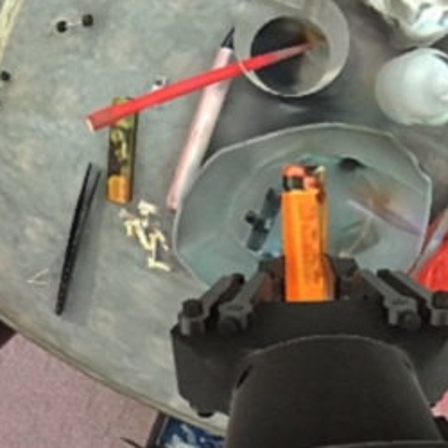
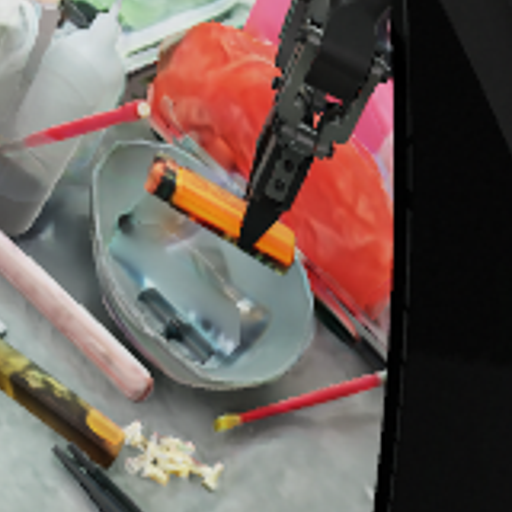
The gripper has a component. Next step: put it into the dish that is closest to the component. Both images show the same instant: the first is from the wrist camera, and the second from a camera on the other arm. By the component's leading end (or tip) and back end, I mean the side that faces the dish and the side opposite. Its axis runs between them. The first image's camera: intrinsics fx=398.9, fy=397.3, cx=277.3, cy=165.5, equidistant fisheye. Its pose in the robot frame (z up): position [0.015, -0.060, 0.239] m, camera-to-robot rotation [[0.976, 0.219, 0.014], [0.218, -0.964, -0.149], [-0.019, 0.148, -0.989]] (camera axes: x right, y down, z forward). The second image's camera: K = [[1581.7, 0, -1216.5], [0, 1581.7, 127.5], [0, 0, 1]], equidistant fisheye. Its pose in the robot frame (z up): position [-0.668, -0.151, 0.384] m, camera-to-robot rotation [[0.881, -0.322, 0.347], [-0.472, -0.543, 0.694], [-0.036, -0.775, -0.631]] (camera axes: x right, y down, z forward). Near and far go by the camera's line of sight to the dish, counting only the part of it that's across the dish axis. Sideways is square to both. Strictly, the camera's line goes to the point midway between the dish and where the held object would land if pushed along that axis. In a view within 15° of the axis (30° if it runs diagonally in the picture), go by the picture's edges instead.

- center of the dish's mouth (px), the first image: (303, 226)
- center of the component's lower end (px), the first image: (304, 234)
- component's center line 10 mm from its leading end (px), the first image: (304, 240)
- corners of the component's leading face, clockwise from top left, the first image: (281, 164), (325, 163), (323, 296), (284, 297)
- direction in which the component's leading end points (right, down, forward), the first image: [0.03, -0.15, 0.99]
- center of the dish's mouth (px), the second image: (199, 255)
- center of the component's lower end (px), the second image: (217, 220)
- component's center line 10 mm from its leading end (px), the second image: (227, 203)
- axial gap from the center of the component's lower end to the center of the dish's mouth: 19.9 mm
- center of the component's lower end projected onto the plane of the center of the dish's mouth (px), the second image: (197, 254)
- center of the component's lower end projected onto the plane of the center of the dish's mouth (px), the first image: (302, 224)
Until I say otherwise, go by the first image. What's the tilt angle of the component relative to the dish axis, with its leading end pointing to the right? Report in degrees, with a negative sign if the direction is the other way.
0
